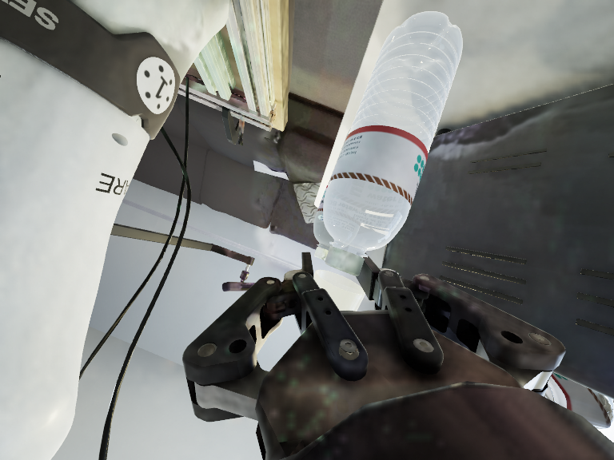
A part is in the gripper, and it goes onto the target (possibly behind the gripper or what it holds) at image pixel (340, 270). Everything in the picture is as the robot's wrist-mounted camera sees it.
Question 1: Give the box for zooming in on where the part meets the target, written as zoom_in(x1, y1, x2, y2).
zoom_in(290, 240, 390, 340)
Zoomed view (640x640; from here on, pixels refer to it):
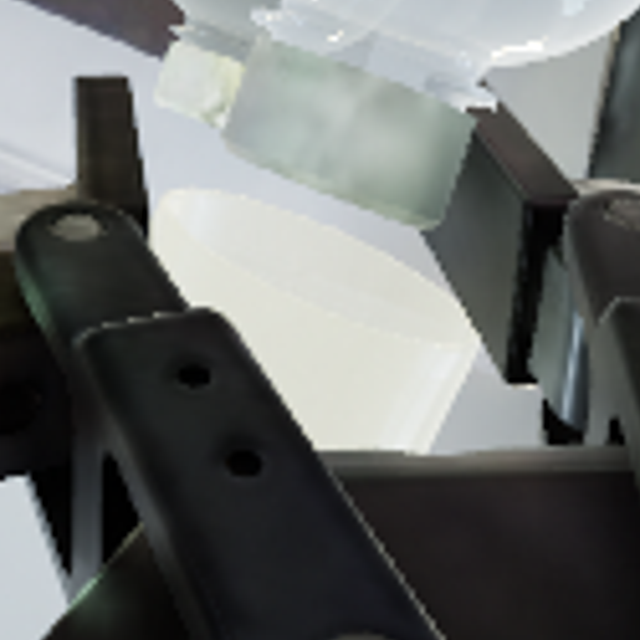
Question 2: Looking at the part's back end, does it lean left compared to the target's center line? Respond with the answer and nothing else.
Yes
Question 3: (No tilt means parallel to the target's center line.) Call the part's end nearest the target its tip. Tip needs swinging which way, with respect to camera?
Away from the camera.
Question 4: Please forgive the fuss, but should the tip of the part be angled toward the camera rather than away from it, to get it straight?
No
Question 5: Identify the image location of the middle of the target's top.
x=324, y=190
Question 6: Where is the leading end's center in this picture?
x=318, y=259
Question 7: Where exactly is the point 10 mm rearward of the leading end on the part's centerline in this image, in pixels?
x=287, y=338
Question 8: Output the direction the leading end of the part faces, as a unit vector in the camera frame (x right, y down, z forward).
[0.35, -0.93, -0.07]
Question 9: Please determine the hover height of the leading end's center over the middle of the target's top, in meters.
0.0077
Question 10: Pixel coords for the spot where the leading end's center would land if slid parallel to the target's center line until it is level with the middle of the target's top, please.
x=341, y=197
